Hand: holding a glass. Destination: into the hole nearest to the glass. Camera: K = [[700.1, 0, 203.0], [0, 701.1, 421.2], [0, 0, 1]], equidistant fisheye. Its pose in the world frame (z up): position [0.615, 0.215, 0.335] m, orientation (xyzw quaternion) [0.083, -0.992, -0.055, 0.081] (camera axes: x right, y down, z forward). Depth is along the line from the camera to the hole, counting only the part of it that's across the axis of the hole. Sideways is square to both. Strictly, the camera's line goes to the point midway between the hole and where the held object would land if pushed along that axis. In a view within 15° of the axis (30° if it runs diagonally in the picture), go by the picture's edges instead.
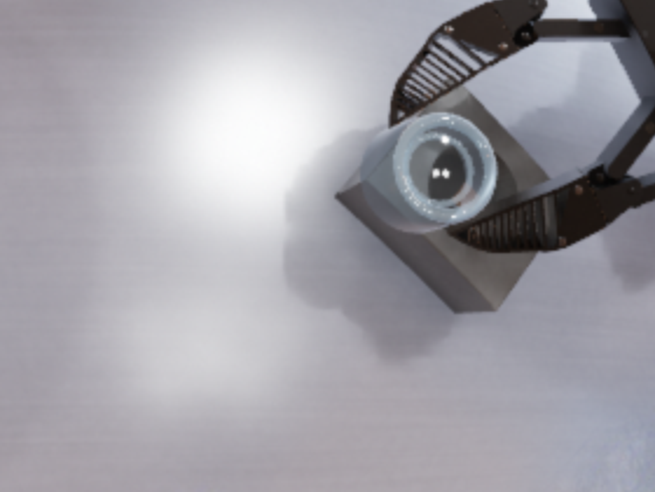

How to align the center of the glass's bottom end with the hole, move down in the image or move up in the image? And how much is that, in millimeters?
17.2 mm down
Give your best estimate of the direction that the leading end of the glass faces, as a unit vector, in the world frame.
[-0.11, -0.13, -0.98]
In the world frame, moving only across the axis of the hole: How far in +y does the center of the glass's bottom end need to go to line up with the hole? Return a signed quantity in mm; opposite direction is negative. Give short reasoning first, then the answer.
Move down in the image ≈ 17.2 mm, along [-0.57, 0.83, 0.00]
Move away from the camera ≈ 34.6 mm, along [-0.83, -0.57, 0.00]
y: 17.2 × 0.83 + 34.6 × -0.57 = -5.4 mm
Answer: -5.4
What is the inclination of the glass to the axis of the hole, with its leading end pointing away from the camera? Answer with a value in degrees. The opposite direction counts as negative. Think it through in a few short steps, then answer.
If it were straight, the glass would be seen about 29° from end-on
It's seen about 19° from end-on
Its back end leans 29 - 19 = 10° towards the camera, so its leading end points away from the camera
Answer: 10
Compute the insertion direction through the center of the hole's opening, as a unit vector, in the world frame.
[0.00, 0.00, -1.00]
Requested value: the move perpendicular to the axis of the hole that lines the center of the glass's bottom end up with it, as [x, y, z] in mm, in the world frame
[-38.3, -5.4, 0.0]
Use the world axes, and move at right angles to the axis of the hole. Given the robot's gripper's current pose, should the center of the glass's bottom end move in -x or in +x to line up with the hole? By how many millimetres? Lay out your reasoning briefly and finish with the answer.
Move down in the image ≈ 17.2 mm, along [-0.57, 0.83, 0.00]
Move away from the camera ≈ 34.6 mm, along [-0.83, -0.57, 0.00]
x: 17.2 × -0.57 + 34.6 × -0.83 = -38.5 mm
Answer: 38.5 mm -x
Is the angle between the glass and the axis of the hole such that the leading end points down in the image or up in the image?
up
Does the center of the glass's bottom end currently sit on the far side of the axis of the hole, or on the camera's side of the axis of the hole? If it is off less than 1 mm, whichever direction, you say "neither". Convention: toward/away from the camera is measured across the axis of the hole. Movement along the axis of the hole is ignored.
camera's side
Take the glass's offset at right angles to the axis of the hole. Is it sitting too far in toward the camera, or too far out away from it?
Too far in toward the camera
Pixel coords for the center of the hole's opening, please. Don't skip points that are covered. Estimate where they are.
(475, 193)
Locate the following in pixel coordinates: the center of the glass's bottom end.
(414, 177)
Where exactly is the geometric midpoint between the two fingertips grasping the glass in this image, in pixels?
(413, 181)
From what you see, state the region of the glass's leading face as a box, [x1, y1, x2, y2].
[360, 122, 465, 232]
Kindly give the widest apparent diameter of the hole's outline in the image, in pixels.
107
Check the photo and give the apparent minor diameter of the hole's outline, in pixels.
87
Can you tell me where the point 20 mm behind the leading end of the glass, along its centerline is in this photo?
(428, 172)
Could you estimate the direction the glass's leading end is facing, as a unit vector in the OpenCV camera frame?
[-0.02, -0.23, 0.97]
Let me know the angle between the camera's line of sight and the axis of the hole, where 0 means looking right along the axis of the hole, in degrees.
33
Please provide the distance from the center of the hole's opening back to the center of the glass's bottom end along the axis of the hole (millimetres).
11.7
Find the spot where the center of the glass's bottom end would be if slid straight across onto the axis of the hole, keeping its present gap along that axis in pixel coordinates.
(487, 189)
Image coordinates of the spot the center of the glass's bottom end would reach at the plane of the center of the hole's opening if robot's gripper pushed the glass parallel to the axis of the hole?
(403, 182)
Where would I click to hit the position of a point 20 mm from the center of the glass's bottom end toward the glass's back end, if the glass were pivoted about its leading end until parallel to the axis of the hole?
(434, 168)
